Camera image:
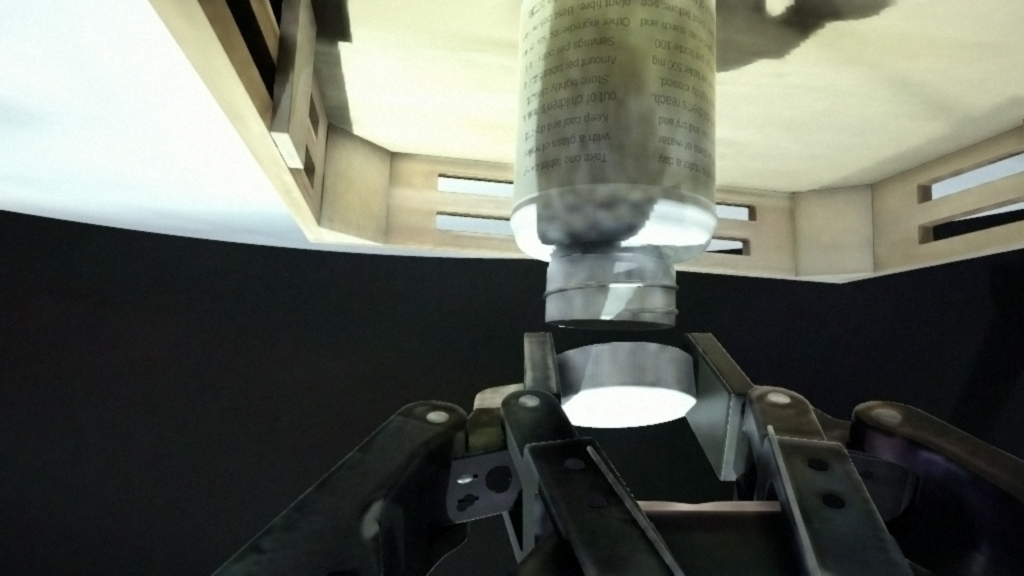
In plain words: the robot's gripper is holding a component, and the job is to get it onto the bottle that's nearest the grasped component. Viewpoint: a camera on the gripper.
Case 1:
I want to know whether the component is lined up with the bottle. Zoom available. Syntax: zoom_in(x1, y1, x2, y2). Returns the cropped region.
zoom_in(500, 220, 800, 520)
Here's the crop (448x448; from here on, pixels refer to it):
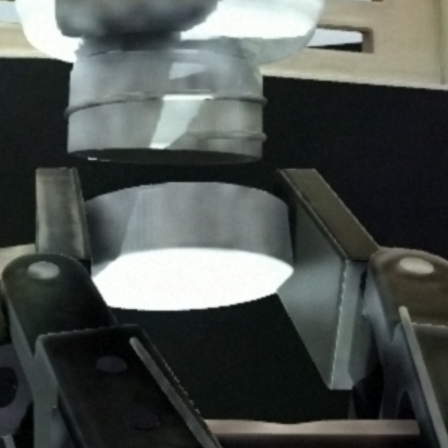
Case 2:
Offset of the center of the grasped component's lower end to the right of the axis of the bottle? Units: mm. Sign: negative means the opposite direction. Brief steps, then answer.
Leading end at (174, 221), bottle at (163, 157)
Gap along the axis ≈ 11.6 mm
Pushed straight on, it lands at (175, 157)
Its miss has a component of 12.8 px right
Scale that way ≈ 5.57 px/mm
Offset = 12.8 / 5.57 = 2.3 mm
Answer: 2.3
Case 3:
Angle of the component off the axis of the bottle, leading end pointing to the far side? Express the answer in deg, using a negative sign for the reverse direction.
18
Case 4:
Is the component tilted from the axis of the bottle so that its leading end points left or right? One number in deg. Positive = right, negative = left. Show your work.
Leading end at (174, 221)
10 mm back along its center line: (179, 276)
If it were straight, that would be at (173, 278)
The difference has a component of 5.2 px right
At about 5.74 px/mm, that's 5.2 / 5.74 = 0.9 mm
Its tail end leans asin(0.9 / 10) = 5° that way, so its leading end points left
Answer: -5
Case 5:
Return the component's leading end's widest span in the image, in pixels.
226 px
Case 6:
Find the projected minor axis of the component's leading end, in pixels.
71 px
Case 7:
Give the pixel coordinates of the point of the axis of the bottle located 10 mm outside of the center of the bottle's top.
(162, 212)
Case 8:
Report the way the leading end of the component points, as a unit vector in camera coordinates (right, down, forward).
[0.00, -0.90, 0.44]
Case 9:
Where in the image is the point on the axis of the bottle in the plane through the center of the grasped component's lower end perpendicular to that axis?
(161, 221)
